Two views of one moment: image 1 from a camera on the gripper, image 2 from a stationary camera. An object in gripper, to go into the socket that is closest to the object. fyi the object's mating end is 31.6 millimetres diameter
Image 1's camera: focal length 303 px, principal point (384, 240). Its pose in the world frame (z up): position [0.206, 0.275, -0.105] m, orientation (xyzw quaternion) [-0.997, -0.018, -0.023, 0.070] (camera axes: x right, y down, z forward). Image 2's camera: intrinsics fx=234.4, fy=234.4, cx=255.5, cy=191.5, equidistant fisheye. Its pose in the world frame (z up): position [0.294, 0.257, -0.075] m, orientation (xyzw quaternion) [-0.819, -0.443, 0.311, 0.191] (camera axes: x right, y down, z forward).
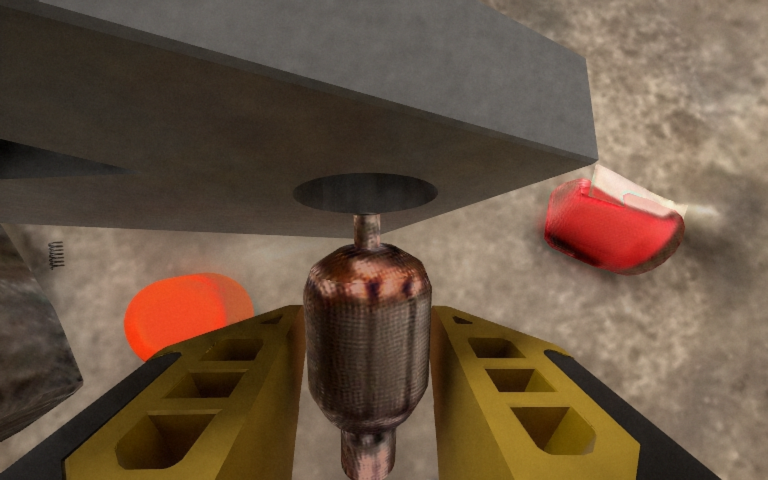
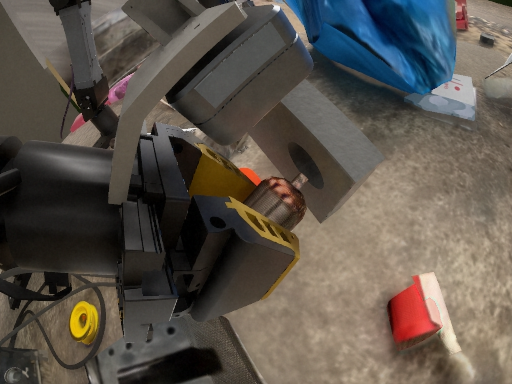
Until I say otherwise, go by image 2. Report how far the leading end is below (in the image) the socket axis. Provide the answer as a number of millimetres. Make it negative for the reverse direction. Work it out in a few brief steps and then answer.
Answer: Leading end at (304, 175), socket at (305, 165)
Gap along the axis ≈ 2.3 mm
Pushed straight in, it lands at (307, 173)
Its miss has a component of 7.4 px toward the bottom of the picture
Scale that way ≈ 1.67 px/mm
Offset = 7.4 / 1.67 = 4.4 mm
Answer: +4.4

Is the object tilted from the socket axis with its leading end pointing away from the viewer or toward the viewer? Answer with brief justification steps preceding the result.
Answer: If it were straight, the object would be seen about 74° from end-on
It's seen about 90° from end-on
Its tail end leans 90 - 74 = 16° away from the viewer, so its leading end points toward the viewer
Answer: toward

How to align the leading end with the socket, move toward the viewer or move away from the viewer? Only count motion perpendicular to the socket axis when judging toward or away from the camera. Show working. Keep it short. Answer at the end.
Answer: Image 2: leading end at (304, 175), socket at (305, 165)
Image 1: leading end at (366, 213), socket at (366, 197)
Let g be the gap along the axis, d the offset away from image 2's camera, and s the offset downward in image 2
s ≈ 4.4 mm
In image 2 it looks 3.7 mm out along the axis: 0.95 g + 0.31 d - 0.01 s = 3.7
In image 1 it looks 0.1 mm across the axis (right is positive): -0.64 d + 0.77 s = 0.1
Solving: g = 2.3 mm, d = 5.1 mm
Answer: toward

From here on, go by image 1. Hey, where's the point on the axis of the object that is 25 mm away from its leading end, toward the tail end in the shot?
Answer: (367, 303)

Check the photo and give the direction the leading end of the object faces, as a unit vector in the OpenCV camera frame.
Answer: [0.01, -0.98, -0.21]

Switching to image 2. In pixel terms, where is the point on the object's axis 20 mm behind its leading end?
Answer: (282, 199)

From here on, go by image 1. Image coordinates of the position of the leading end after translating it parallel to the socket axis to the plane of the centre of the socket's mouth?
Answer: (366, 205)

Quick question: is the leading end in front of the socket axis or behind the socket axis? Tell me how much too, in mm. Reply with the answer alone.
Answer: behind, 6.7 mm

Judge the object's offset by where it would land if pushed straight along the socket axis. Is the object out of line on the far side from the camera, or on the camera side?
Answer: On the far side from the camera, 6.7 mm.
